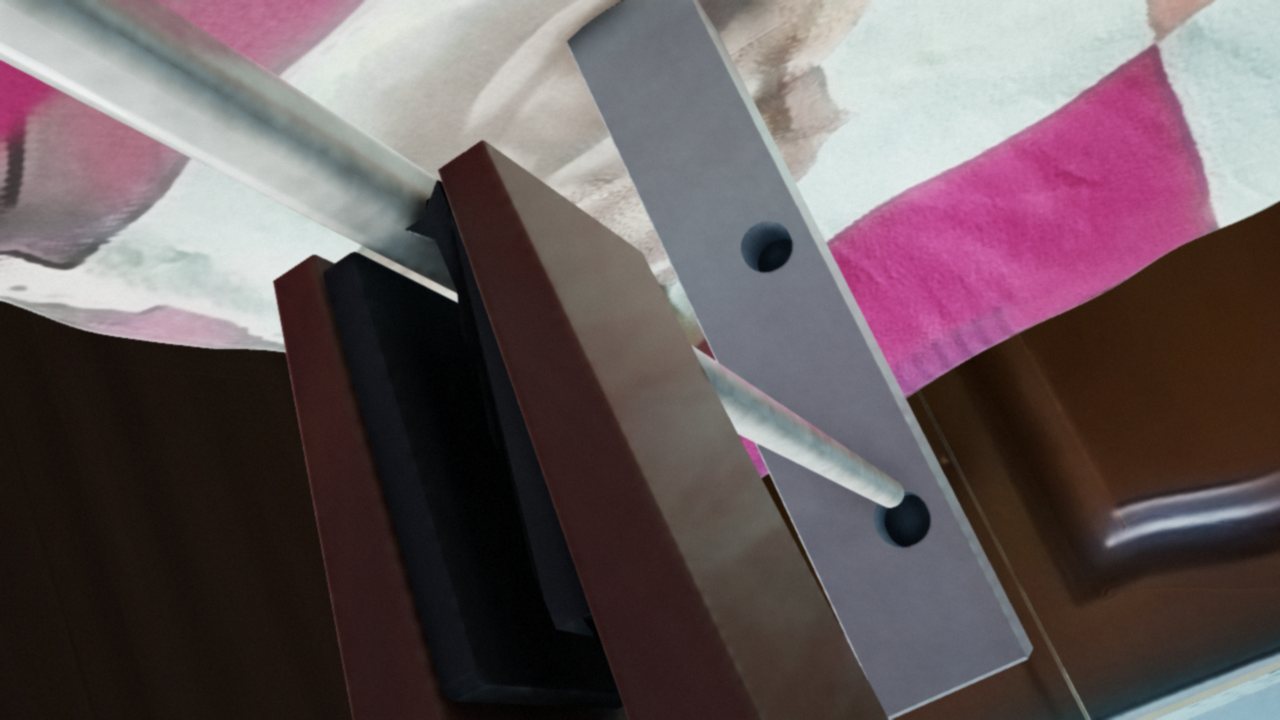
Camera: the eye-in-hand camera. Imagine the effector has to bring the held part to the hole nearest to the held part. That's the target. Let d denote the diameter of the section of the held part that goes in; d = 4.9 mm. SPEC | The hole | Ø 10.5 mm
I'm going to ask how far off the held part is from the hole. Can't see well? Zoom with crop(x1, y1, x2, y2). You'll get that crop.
crop(830, 440, 980, 590)
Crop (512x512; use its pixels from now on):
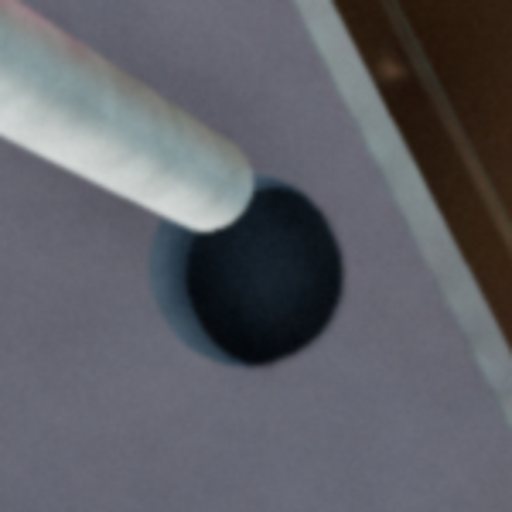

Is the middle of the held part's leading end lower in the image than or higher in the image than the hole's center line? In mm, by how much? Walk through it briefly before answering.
Leading end at (212, 186), hole at (245, 269)
Gap along the axis ≈ 31.8 mm
Pushed straight in, it lands at (286, 215)
Its miss has a component of 53.7 px toward the top of the picture
Scale that way ≈ 18.1 px/mm
Offset = 53.7 / 18.1 = 3.0 mm
So: 3.0 mm higher

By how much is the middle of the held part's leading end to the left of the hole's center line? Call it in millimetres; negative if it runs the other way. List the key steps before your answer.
Leading end at (212, 186), hole at (245, 269)
Gap along the axis ≈ 31.8 mm
Pushed straight in, it lands at (286, 215)
Its miss has a component of 43.1 px right
Scale that way ≈ 18.23 px/mm
Offset = 43.1 / 18.23 = 2.4 mm
So: -2.4

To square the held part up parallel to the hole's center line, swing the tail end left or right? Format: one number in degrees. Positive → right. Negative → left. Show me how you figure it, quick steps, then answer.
Leading end at (212, 186)
30 mm back along its center line: (11, 71)
If it were straight, that would be at (120, 151)
The difference has a component of 109.0 px left
At about 23.36 px/mm, that's 109.0 / 23.36 = 4.7 mm
Its tail end leans asin(4.7 / 30) = 9° that way, so its leading end points right
So: +9

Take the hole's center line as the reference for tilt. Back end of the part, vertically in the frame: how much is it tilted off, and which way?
7°, up

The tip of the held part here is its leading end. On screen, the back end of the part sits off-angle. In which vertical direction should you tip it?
Down
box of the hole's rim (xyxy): [149, 173, 342, 366]
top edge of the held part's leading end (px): (212, 139)
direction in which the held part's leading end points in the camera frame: [0.45, 0.25, 0.85]
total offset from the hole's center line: 3.8 mm
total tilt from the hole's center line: 11°
